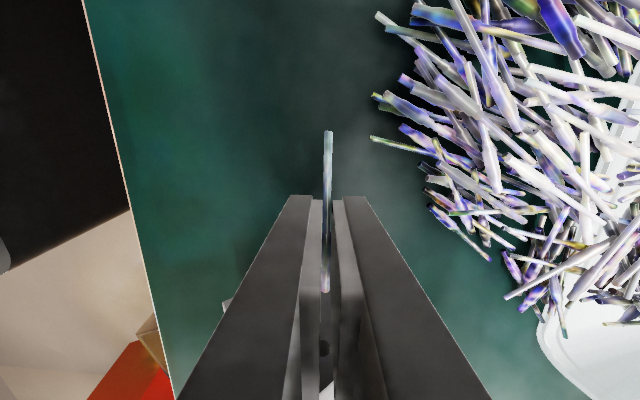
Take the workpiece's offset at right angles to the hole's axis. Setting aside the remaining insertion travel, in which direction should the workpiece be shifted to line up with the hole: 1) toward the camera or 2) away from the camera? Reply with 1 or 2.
1
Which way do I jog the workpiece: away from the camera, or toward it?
toward
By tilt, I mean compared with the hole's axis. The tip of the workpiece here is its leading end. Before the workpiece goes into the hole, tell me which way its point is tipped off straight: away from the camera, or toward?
Toward
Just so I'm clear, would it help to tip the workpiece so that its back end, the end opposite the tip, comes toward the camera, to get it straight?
Yes
